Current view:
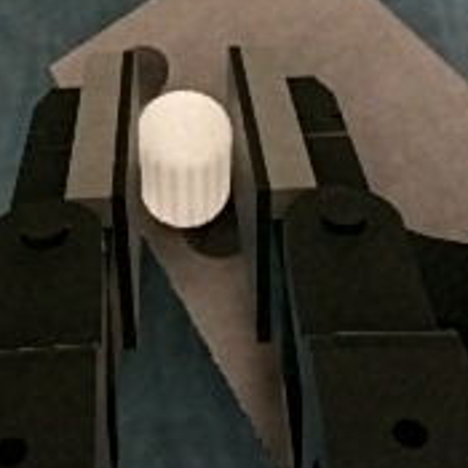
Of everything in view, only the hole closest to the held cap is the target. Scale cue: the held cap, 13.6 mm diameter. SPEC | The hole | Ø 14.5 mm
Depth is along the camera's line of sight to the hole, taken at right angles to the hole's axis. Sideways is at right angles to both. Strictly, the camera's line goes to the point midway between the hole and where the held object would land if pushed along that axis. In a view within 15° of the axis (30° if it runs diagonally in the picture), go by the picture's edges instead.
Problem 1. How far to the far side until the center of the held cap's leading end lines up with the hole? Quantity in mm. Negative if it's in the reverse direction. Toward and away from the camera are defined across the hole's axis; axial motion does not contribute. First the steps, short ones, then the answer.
Leading end at (185, 191), hole at (224, 214)
Gap along the axis ≈ 4.3 mm
Pushed straight in, it lands at (194, 204)
Its miss has a component of 25.2 px to the far side
Scale that way ≈ 5.33 px/mm
Offset = 25.2 / 5.33 = 4.7 mm
So: -4.7
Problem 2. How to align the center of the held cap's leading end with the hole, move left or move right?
Right
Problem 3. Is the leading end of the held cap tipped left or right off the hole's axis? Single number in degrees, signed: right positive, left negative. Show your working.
Leading end at (185, 191)
10 mm back along its center line: (184, 156)
If it were straight, that would be at (162, 158)
The difference has a component of 19.4 px right
At about 6.74 px/mm, that's 19.4 / 6.74 = 2.9 mm
Its tail end leans asin(2.9 / 10) = 17° that way, so its leading end points left
So: -17
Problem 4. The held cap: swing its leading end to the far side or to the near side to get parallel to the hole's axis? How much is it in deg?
10° to the near side
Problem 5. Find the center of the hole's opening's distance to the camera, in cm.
15.4 cm
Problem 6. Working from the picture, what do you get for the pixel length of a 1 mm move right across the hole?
6.4
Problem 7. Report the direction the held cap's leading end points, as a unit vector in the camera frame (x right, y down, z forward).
[0.03, 0.67, 0.74]
